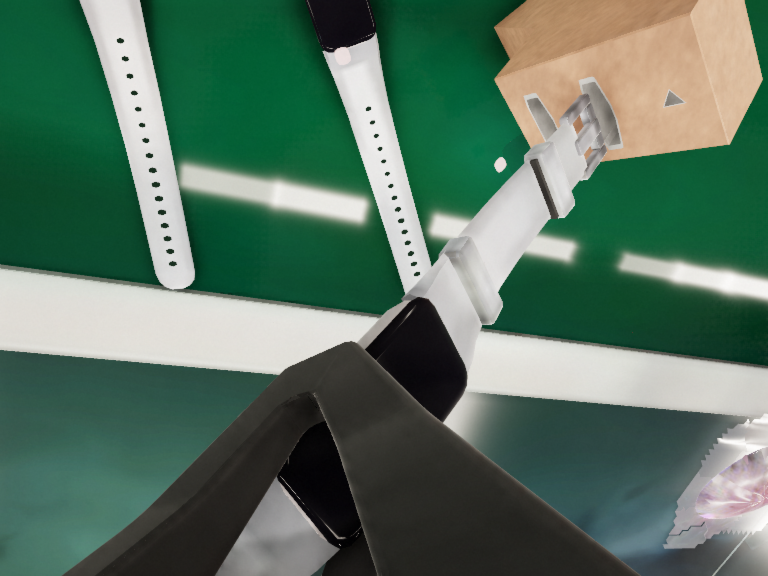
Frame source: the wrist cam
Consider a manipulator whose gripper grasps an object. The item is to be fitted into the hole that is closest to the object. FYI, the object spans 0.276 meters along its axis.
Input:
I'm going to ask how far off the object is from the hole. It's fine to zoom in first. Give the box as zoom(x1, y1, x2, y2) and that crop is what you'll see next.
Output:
zoom(420, 0, 760, 340)
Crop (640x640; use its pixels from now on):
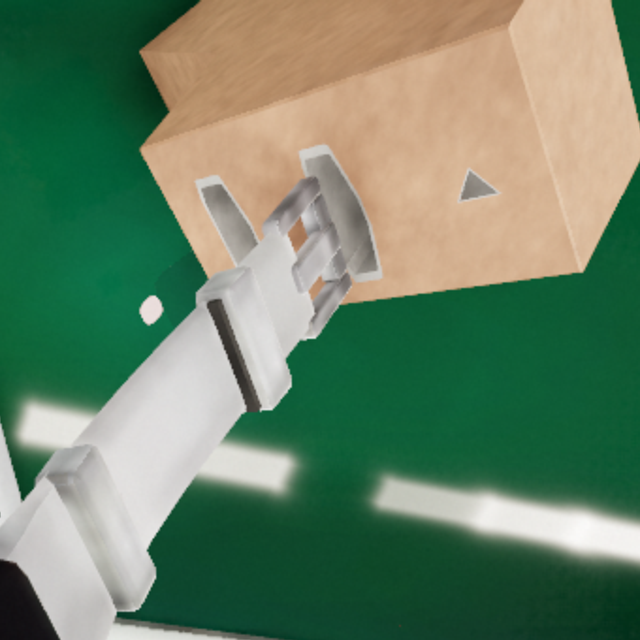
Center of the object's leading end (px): (331, 231)
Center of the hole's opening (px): (345, 216)
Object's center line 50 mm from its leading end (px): (199, 385)
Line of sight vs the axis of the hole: 42 deg
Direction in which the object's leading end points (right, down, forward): [0.59, -0.60, 0.54]
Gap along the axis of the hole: 5.3 mm
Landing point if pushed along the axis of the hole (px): (344, 212)
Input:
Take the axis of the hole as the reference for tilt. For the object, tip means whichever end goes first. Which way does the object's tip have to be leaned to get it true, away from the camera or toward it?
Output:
Toward
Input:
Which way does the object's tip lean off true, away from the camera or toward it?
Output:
Away
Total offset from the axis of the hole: 0.8 mm
